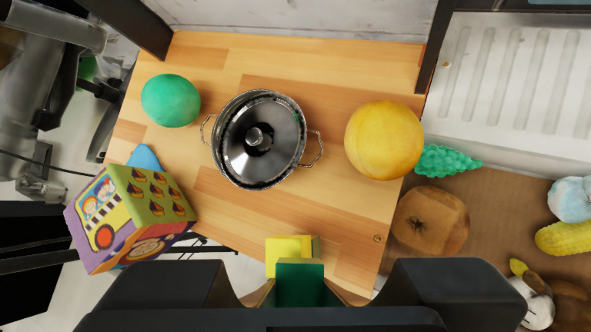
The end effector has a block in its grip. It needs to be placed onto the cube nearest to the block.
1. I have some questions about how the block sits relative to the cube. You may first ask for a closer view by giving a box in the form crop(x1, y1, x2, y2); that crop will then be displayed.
crop(230, 182, 380, 332)
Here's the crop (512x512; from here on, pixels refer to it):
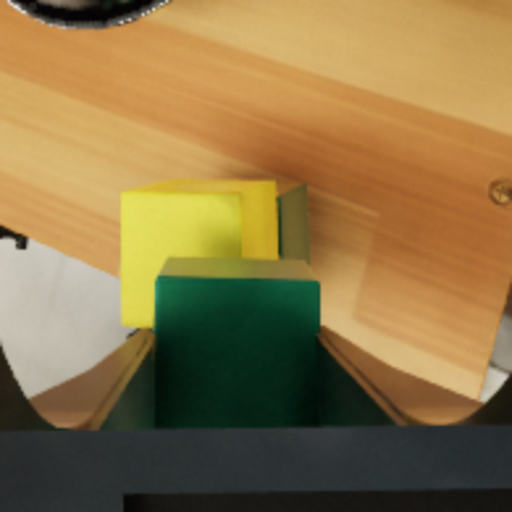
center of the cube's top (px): (179, 261)
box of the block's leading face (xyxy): [160, 255, 305, 413]
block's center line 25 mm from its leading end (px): (235, 363)
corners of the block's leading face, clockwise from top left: (166, 255), (305, 259), (305, 413), (160, 408)
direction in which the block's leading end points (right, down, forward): [0.00, 0.24, 0.97]
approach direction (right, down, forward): [0.34, 0.15, 0.93]
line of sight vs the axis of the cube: 26°
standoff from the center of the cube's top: 8.8 mm
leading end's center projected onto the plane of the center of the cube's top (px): (247, 321)
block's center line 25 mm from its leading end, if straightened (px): (187, 372)
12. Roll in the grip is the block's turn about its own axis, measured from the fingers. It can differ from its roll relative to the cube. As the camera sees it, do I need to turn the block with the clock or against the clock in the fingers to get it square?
against
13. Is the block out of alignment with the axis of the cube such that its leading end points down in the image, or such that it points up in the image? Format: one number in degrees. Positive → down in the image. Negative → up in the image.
5
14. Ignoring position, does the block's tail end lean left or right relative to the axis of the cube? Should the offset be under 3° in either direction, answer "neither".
right
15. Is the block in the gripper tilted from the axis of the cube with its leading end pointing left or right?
left
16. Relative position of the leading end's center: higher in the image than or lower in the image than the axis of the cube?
lower
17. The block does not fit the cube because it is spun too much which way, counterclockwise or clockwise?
clockwise
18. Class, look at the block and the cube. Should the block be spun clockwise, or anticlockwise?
anticlockwise
